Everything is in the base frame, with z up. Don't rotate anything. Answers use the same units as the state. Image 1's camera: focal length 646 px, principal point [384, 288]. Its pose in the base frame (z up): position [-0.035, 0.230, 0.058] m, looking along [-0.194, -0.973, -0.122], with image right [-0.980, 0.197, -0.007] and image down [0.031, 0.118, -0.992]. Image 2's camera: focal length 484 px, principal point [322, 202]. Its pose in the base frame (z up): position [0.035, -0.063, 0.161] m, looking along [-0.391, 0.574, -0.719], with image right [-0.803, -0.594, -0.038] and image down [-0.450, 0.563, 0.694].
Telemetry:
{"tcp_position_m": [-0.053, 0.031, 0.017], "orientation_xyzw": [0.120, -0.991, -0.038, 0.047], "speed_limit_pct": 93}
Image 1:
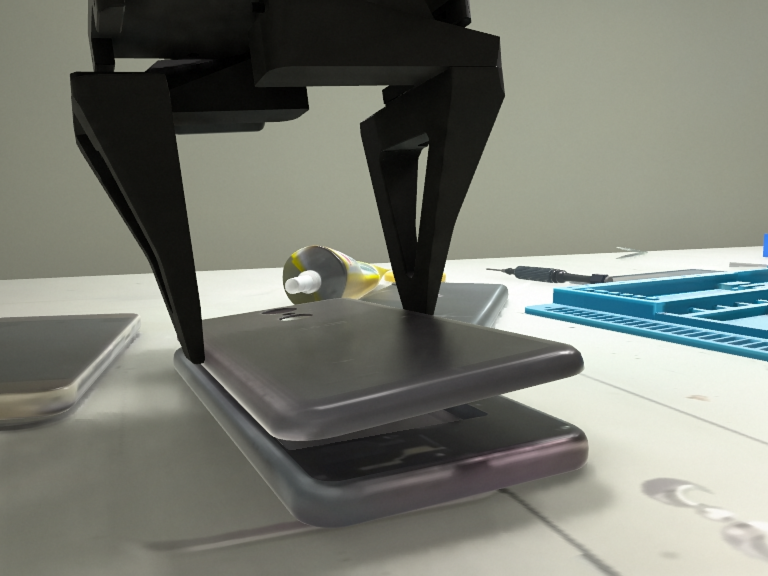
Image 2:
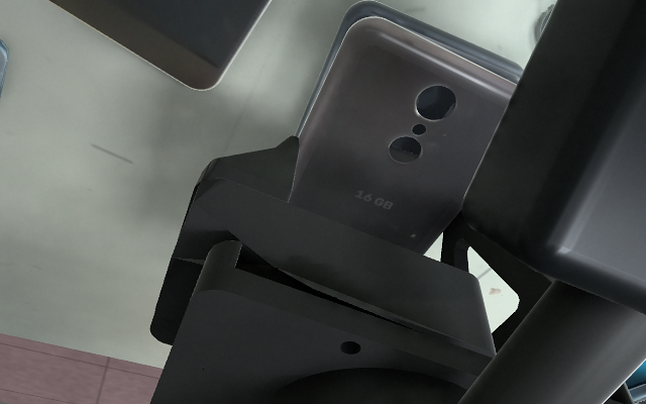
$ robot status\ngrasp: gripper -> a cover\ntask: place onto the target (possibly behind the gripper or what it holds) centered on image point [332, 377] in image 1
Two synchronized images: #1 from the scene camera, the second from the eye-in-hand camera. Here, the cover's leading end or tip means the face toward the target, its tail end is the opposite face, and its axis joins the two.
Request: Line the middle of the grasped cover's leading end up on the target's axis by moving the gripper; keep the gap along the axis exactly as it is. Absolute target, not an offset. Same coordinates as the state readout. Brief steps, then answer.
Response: Now at [-0.053, 0.031, 0.017]
Move by [0.000, -0.001, 0.000]
x: -0.053 + 0.000 = -0.053
y: 0.031 - 0.001 = 0.030
z: 0.017 + 0.000 = 0.017
Final answer: [-0.053, 0.030, 0.017]
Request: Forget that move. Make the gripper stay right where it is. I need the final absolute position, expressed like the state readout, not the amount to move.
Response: [-0.053, 0.031, 0.017]
